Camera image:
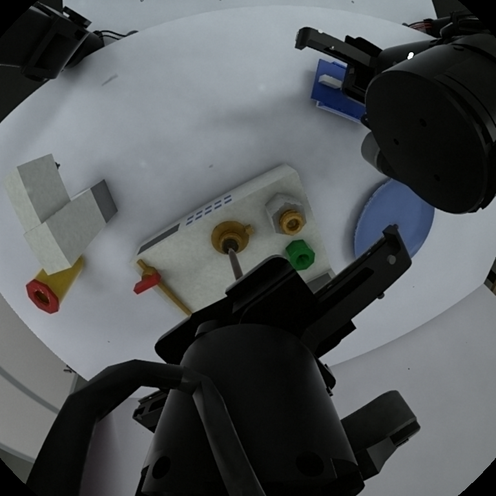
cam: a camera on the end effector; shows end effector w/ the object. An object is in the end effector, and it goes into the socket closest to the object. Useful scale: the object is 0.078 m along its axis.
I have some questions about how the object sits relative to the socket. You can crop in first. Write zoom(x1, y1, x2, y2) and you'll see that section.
zoom(170, 200, 270, 300)
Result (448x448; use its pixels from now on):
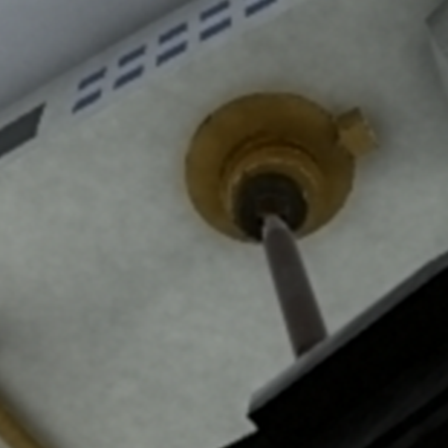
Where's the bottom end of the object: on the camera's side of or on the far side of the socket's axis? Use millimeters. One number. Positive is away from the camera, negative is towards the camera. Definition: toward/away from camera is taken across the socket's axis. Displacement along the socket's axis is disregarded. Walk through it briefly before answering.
Leading end at [272, 221], socket at [271, 214]
Gap along the axis ≈ 2.4 mm
Pushed straight in, it lands at [271, 216]
Its miss has a component of 1.9 px away from the camera
Scale that way ≈ 3.54 px/mm
Offset = 1.9 / 3.54 = 0.5 mm
Answer: 0.5
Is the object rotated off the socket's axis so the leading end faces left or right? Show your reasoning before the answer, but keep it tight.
Leading end at [272, 221]
50 mm back along its center line: [308, 335]
If it were straight, that would be at [290, 356]
The difference has a component of 20.8 px right
At about 5.11 px/mm, that's 20.8 / 5.11 = 4.1 mm
Its tail end leans asin(4.1 / 50) = 5° that way, so its leading end points left
Answer: left
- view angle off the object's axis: 28 degrees
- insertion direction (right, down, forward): [-0.13, -0.53, 0.84]
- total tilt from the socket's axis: 7 degrees
